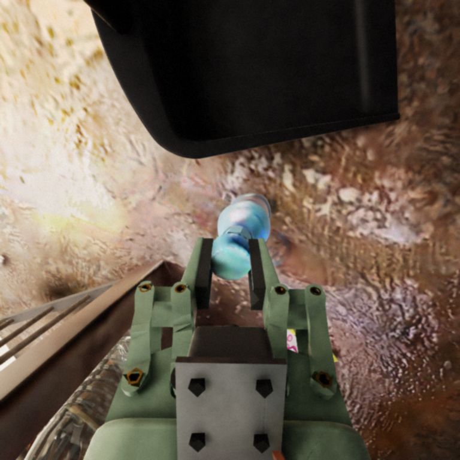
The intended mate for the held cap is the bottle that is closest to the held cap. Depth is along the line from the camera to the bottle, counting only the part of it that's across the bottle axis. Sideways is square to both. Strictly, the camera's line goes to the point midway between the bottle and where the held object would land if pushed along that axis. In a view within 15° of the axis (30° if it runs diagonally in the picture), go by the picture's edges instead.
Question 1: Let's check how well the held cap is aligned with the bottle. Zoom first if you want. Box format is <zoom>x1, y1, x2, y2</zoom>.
<zoom>200, 190, 300, 290</zoom>
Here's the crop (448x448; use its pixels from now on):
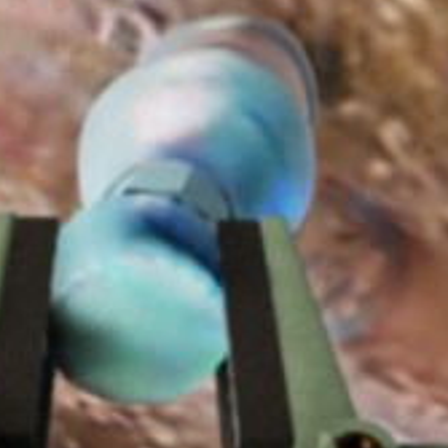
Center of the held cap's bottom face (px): [137, 267]
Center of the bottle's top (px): [154, 253]
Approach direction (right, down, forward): [0.17, -0.27, 0.95]
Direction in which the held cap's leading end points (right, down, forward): [0.01, -0.51, 0.86]
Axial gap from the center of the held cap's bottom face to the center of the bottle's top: 7.6 mm
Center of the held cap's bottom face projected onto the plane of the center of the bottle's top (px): [144, 252]
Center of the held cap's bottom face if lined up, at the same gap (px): [147, 268]
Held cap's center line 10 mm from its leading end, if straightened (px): [127, 288]
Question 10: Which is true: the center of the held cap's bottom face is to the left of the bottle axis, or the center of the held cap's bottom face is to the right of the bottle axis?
Left
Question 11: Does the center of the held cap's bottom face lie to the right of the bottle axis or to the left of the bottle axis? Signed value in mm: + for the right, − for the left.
-1.8
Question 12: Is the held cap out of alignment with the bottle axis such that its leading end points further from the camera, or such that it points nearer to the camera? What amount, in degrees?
10° nearer
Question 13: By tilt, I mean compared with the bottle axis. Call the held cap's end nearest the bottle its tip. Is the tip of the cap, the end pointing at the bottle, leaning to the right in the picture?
No
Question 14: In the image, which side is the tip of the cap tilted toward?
Left
